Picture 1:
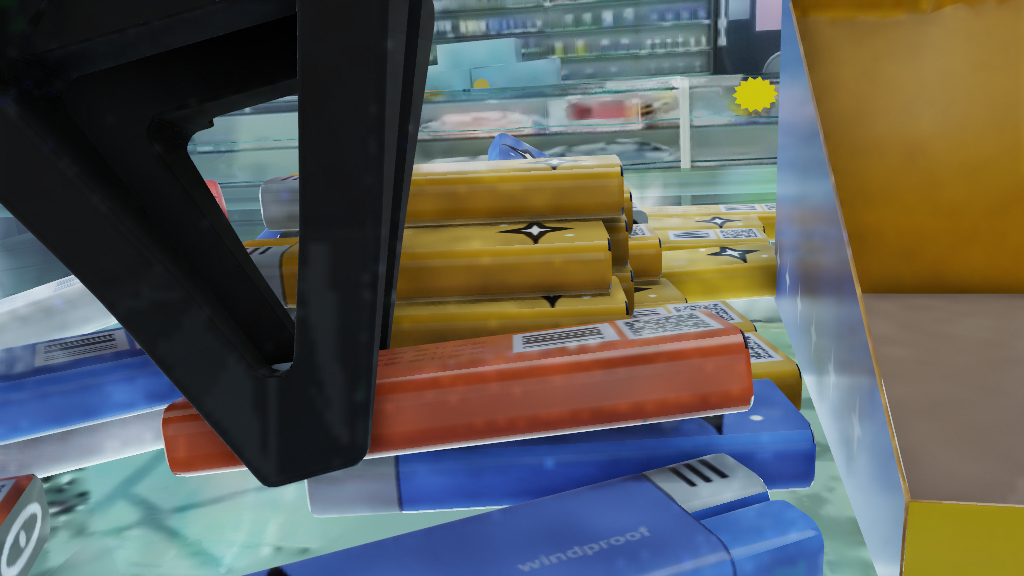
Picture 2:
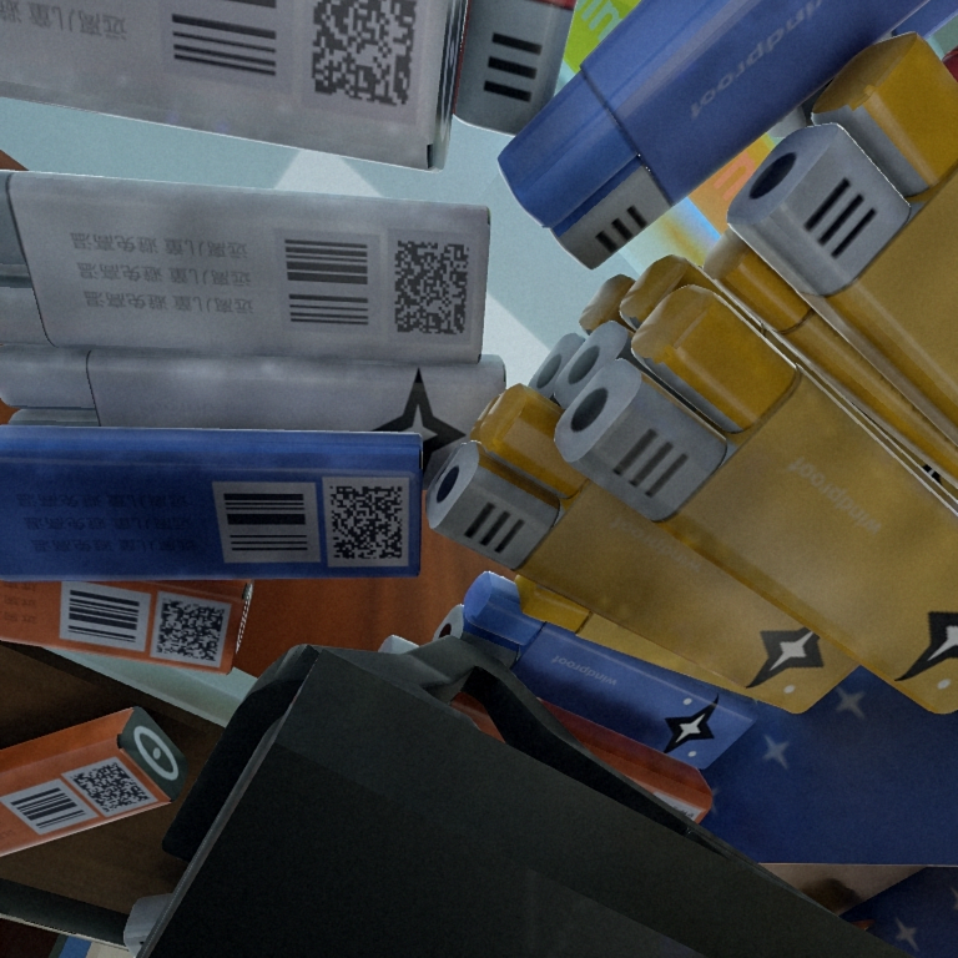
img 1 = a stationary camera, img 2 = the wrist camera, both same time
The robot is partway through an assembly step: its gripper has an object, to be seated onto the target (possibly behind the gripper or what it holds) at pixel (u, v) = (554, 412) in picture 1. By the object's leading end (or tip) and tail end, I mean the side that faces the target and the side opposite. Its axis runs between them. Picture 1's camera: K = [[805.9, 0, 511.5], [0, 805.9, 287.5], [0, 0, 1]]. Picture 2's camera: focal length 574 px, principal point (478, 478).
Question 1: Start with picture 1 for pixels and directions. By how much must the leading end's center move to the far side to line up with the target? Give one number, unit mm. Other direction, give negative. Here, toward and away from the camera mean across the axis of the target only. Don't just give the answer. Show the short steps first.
Picture 1: leading end at (464, 427), target at (554, 412)
Picture 2: leading end at (525, 740), target at (609, 696)
Let g be the gap along the axis, d the offset away from picture 1's camera, and s the offset to the right in picture 1
s ≈ -14.7 mm
In picture 1 it looks -1.8 mm out along the axis: 0.91 g + 0.4 d + 0.02 s = -1.8
In picture 2 it looks -21.4 mm across the axis (right is positive): 0.79 d + 0.61 s = -21.4
Solving: g = 5.3 mm, d = -15.7 mm
So: 15.7

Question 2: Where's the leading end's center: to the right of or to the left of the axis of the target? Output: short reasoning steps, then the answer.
Leading end at (464, 427), target at (554, 412)
Gap along the axis ≈ 5.3 mm
Pushed straight on, it lands at (466, 459)
Its miss has a component of 89.5 px left
Scale that way ≈ 6.11 px/mm
Offset = 89.5 / 6.11 = 14.6 mm
So: left

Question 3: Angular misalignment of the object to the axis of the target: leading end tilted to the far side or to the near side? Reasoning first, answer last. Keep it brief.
If it were straight, the object would be seen about 65° from end-on
It's seen about 74° from end-on
Its tail end leans 74 - 65 = 9° to the far side, so its leading end points to the near side
So: near side
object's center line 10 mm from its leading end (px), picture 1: (455, 363)
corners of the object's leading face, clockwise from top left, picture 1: (166, 489), (226, 438), (712, 376), (755, 415)
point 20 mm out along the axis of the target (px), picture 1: (549, 301)
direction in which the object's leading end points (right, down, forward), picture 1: [0.13, 0.99, 0.11]
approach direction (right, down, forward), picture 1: [0.06, 0.96, 0.26]
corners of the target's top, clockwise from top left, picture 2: (489, 595), (764, 717), (703, 774), (431, 671)
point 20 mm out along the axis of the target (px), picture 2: (639, 772)
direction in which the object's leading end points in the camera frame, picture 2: [-0.12, -0.29, 0.95]
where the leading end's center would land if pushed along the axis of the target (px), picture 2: (521, 721)
